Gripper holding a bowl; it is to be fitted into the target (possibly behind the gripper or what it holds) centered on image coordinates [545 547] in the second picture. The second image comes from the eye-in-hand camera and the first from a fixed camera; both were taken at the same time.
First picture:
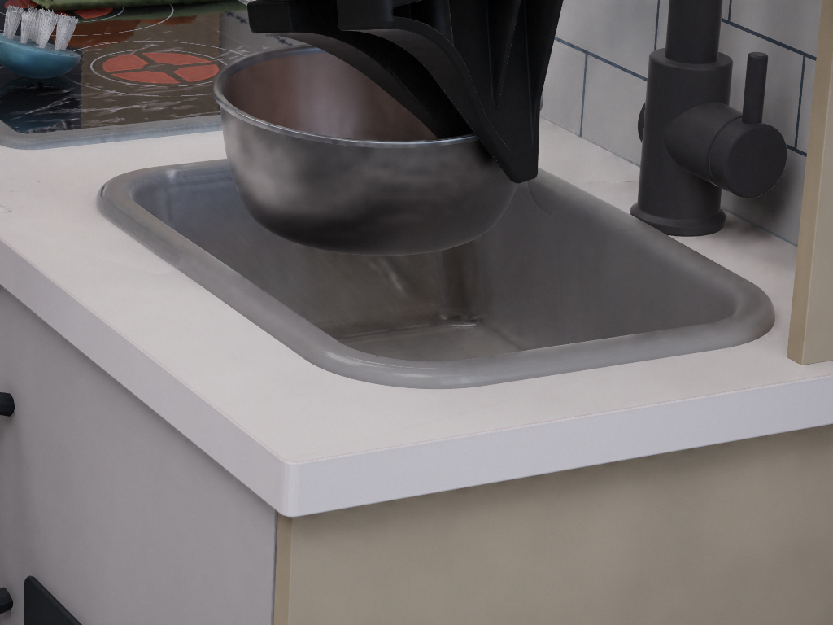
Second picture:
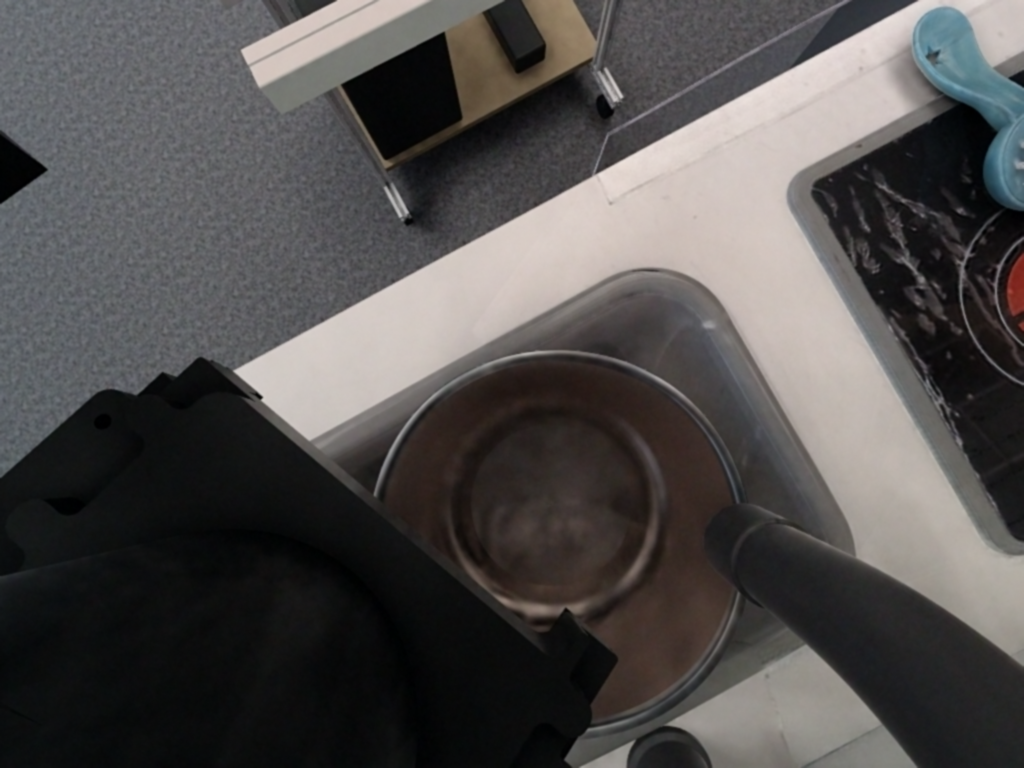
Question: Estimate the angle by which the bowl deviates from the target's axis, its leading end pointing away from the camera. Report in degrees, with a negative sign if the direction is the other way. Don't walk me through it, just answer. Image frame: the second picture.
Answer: 1

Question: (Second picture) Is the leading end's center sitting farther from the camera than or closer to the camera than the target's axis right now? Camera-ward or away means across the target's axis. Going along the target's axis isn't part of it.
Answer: closer

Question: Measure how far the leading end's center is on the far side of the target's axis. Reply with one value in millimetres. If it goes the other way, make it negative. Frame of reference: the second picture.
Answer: -20

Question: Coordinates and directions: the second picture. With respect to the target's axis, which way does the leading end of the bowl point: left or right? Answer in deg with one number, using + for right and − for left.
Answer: 1
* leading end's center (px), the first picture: (373,218)
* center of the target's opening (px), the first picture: (428,241)
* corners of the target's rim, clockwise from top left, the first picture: (100,178), (467,138), (787,310), (378,371)
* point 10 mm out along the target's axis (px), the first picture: (429,215)
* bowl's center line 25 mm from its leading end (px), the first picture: (375,153)
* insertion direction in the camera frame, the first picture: [-0.05, 0.94, 0.34]
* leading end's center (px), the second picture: (549,504)
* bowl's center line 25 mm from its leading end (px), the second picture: (552,520)
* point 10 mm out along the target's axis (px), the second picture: (547,555)
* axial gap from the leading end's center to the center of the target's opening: 8 mm
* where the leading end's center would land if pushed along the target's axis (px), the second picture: (548,500)
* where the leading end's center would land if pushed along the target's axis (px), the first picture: (372,237)

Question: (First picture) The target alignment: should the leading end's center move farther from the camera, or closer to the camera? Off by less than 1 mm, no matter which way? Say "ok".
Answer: ok
